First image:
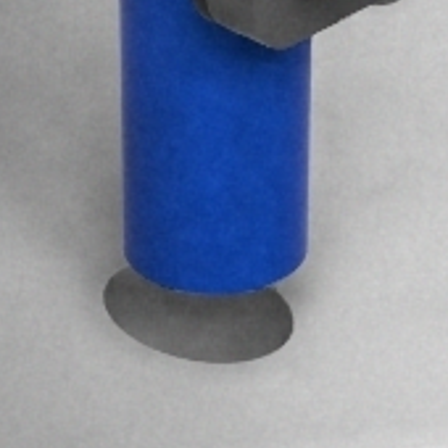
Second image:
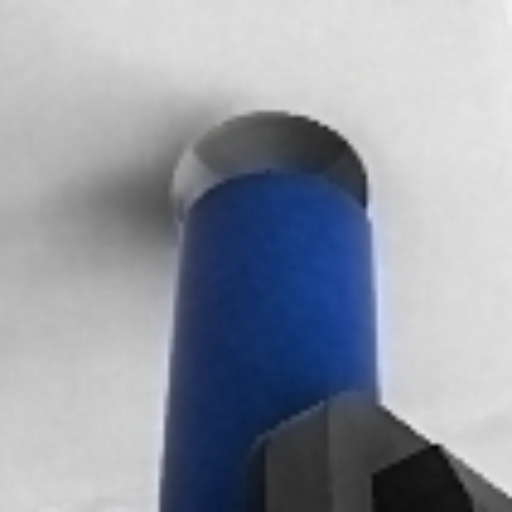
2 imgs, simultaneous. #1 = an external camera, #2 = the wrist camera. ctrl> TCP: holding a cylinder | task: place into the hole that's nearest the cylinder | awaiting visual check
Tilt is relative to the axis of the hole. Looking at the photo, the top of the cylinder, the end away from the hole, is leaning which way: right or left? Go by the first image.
left
